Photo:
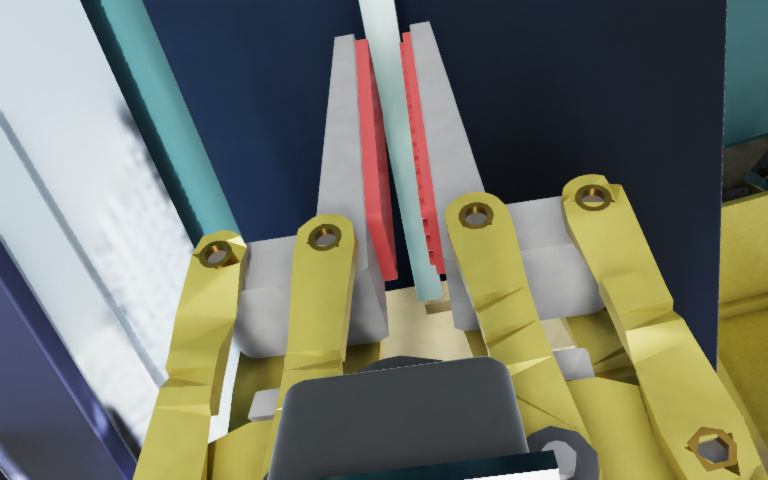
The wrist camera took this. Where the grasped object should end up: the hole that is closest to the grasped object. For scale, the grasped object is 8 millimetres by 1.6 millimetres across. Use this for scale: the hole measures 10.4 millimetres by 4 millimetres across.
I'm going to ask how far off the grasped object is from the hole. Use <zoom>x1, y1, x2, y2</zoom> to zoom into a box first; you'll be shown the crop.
<zoom>390, 240, 500, 350</zoom>
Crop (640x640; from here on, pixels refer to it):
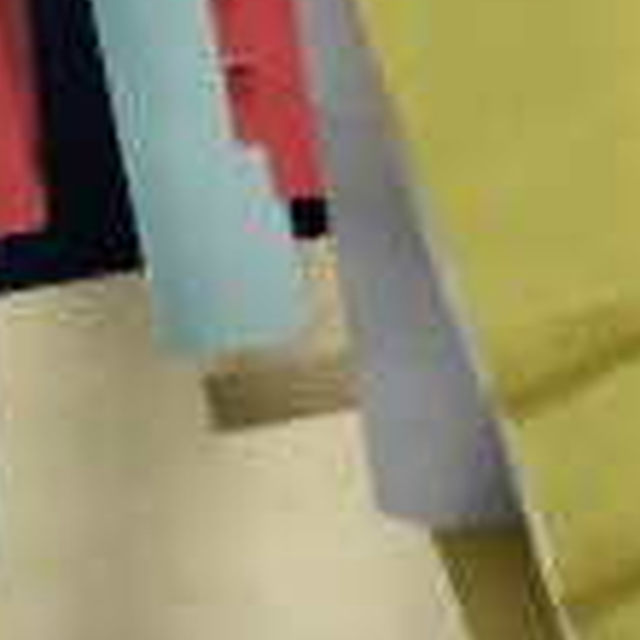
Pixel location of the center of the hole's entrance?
(290, 391)
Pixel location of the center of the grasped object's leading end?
(235, 341)
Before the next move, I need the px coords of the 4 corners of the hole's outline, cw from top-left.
(197, 378), (375, 346), (384, 405), (203, 437)
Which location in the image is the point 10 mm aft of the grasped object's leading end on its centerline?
(211, 208)
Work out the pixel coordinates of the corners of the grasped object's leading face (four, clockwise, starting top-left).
(162, 340), (307, 320), (310, 341), (163, 361)
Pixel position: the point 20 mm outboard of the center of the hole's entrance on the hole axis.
(228, 195)
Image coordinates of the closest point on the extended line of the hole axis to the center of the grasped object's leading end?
(256, 287)
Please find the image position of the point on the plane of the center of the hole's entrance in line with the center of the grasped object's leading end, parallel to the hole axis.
(270, 444)
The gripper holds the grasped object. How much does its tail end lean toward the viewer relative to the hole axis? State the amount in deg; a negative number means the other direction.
-11
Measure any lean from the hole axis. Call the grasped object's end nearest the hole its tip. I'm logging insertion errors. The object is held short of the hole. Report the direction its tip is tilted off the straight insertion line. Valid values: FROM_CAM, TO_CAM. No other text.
TO_CAM
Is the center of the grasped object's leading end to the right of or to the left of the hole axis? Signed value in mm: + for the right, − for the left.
-2.0
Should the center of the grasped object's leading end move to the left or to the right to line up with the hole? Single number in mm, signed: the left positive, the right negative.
-2.0
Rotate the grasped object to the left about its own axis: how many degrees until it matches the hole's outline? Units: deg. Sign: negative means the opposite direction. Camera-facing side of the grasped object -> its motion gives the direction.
0
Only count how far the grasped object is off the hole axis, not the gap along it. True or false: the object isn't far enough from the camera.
True
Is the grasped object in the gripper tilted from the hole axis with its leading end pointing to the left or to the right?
Left
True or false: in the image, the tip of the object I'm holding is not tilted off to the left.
False
